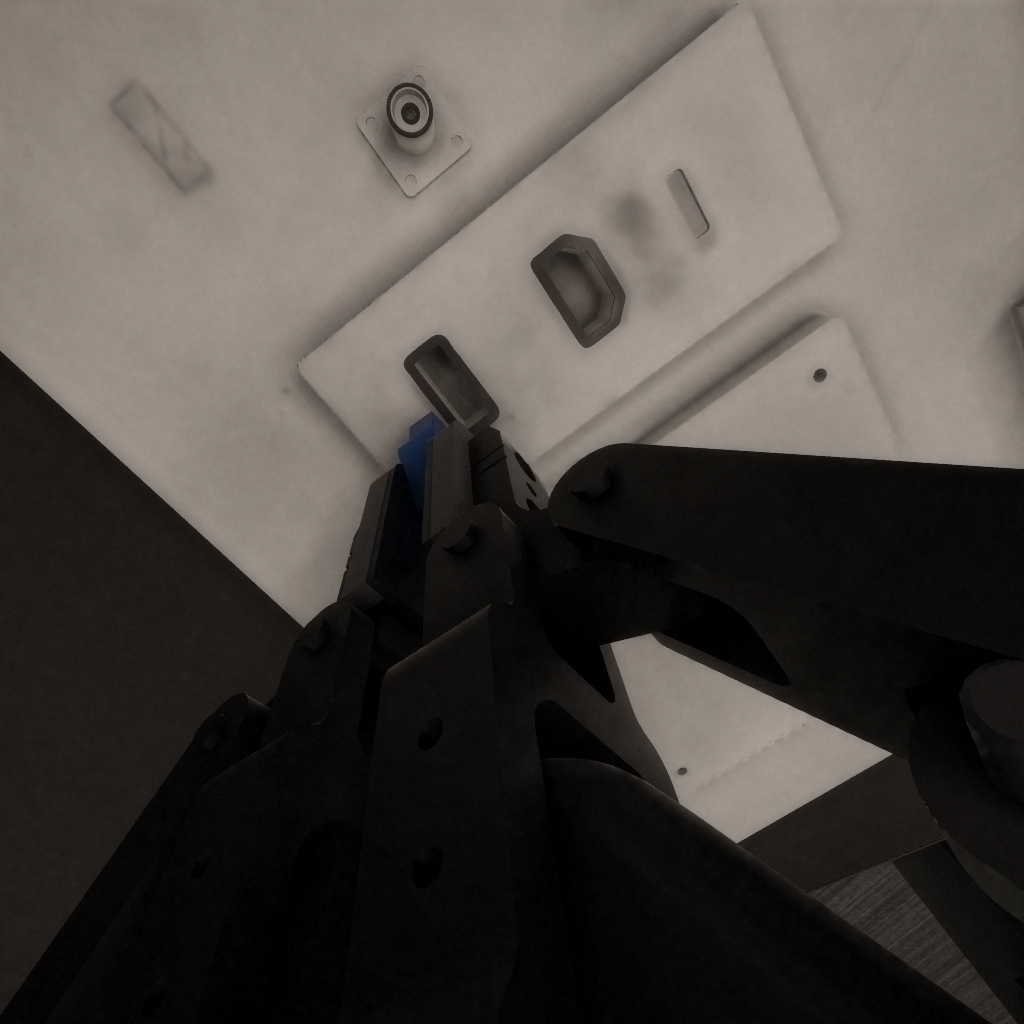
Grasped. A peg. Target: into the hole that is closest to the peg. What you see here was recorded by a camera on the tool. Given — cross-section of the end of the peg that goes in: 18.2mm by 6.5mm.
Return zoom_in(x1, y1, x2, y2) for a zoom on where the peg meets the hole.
zoom_in(250, 260, 580, 590)
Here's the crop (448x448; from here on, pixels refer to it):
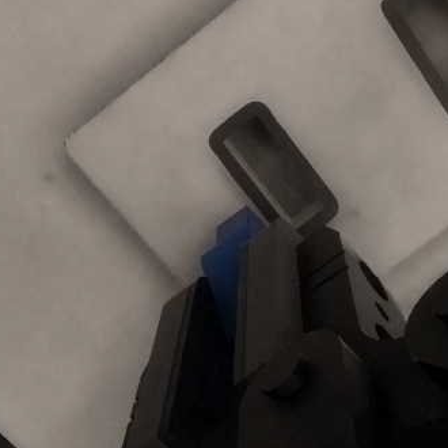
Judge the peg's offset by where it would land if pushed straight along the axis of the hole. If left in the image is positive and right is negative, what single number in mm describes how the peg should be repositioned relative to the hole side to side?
-1.9 mm
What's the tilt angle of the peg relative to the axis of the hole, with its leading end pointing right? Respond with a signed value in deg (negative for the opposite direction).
-2.1
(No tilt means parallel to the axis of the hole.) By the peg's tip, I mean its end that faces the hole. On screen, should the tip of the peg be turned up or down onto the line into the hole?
down
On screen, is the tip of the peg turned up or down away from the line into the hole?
up
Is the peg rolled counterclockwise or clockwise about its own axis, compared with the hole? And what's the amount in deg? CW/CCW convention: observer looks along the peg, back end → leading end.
1.5° counterclockwise
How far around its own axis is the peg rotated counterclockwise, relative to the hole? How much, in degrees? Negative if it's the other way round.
1.5
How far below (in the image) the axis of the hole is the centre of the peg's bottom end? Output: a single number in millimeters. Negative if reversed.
12.1
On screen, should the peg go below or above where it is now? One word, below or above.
above
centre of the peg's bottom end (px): [266, 253]
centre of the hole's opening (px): [275, 175]
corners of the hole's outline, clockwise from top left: [221, 142], [256, 114], [327, 207], [292, 233]
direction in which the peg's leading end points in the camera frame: [-0.14, -0.59, 0.79]
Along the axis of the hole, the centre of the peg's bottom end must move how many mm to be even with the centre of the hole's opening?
Unclear when looking along the axis: probably 0 to 11 mm. A side view would help.
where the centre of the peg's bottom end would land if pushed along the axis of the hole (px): [267, 245]
